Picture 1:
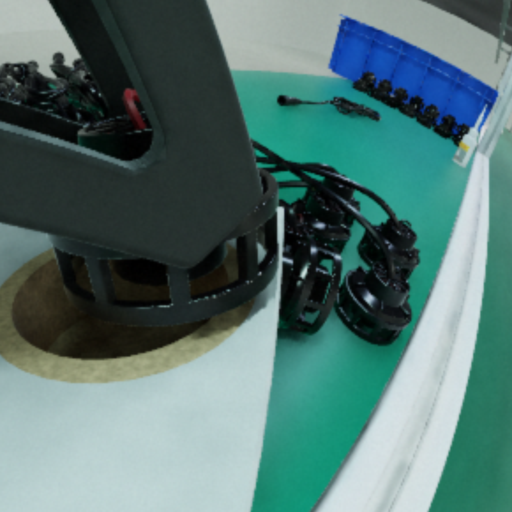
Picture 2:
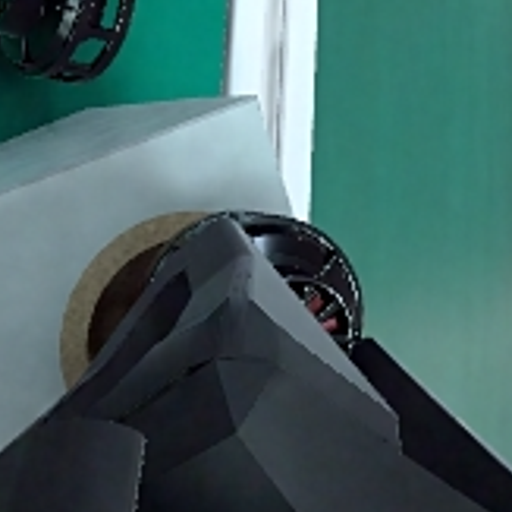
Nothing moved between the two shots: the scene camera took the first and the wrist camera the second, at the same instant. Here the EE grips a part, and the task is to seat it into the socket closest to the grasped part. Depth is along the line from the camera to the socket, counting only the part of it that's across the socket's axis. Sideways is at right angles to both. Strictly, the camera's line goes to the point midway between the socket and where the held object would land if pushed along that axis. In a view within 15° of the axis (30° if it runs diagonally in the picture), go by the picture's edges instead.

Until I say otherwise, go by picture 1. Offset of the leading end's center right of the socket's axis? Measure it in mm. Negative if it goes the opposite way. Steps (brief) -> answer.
Leading end at (170, 263), socket at (117, 284)
Gap along the axis ≈ 3.2 mm
Pushed straight in, it lands at (171, 278)
Its miss has a component of 54.6 px right
Scale that way ≈ 5.46 px/mm
Offset = 54.6 / 5.46 = 10.0 mm
Answer: 10.0
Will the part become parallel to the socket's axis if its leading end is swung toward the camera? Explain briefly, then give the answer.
Leading end at (170, 263)
20 mm back along its center line: (151, 154)
If it were straight, that would be at (156, 154)
The difference has a component of 1.5 px away from the camera
At about 1.67 px/mm, that's 1.5 / 1.67 = 0.9 mm
Its tail end leans asin(0.9 / 20) = 3° that way, so its leading end points toward the camera
Answer: no
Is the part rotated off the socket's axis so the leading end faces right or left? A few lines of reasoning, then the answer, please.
Leading end at (170, 263)
20 mm back along its center line: (151, 154)
If it were straight, that would be at (156, 154)
The difference has a component of 4.4 px left
At about 6.31 px/mm, that's 4.4 / 6.31 = 0.7 mm
Its tail end leans asin(0.7 / 20) = 2° that way, so its leading end points right
Answer: right
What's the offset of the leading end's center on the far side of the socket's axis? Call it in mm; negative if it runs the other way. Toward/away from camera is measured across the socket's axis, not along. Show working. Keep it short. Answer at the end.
Picture 1: leading end at (170, 263), socket at (117, 284)
Picture 2: leading end at (235, 311), socket at (190, 343)
Let g be the gap along the axis, d the offset away from picture 1's camera, and s the offset to the right in picture 1
s ≈ 10.0 mm
In picture 1 it looks 2.0 mm out along the axis: 0.85 g + 0.52 d - 0.04 s = 2.0
In picture 2 it looks 4.3 mm out along the axis: 0.45 g - 0.86 d + 0.24 s = 4.3
Solving: g = 3.2 mm, d = -0.6 mm
Answer: -0.6
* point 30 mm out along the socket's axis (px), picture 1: (86, 123)
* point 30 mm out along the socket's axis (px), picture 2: (264, 384)
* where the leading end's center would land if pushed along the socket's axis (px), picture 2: (228, 308)
